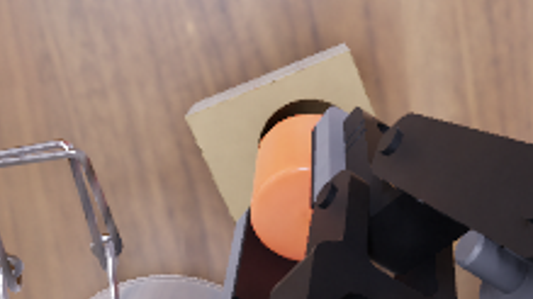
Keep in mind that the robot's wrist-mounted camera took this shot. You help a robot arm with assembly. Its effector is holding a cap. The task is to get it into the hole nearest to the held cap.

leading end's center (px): (310, 161)
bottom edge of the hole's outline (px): (310, 198)
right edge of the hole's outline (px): (360, 148)
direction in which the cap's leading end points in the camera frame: [-0.06, -0.50, 0.87]
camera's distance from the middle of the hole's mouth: 20.4 cm
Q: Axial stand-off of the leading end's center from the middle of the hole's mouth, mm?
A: Can't tell exactly from nearly end-on: roughly 3 to 24 mm. A side view would settle it.
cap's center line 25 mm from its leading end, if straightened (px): (313, 188)
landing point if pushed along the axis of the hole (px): (309, 148)
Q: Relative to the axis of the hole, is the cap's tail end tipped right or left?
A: left
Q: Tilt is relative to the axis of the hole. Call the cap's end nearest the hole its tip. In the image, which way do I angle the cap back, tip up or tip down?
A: Tip down
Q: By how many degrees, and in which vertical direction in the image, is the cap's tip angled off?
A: 17° up
